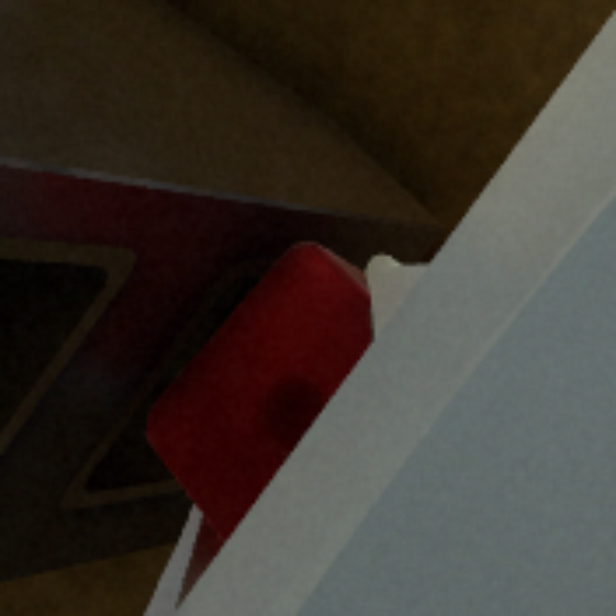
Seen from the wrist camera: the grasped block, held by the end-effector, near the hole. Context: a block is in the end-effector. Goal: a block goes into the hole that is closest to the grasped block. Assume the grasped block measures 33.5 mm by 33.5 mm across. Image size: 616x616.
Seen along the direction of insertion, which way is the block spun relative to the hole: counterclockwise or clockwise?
It's spun clockwise.

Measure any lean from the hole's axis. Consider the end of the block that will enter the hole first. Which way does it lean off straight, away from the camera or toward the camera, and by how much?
Away from the camera, 4°

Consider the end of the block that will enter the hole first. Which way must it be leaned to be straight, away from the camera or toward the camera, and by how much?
Toward the camera, 4°

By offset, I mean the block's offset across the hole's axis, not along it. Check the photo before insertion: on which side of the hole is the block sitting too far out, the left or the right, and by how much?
The right, 6.4 mm

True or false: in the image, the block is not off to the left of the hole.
True

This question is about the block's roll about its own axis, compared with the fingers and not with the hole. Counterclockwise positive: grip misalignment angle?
-6°

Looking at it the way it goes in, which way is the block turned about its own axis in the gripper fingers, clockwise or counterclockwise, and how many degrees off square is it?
6° clockwise

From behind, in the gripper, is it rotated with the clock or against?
with

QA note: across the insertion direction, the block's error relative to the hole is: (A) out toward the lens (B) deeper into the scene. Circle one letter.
A

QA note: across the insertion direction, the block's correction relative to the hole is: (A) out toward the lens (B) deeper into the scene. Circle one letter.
B

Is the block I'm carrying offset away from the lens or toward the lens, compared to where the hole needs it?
It's offset toward the lens.
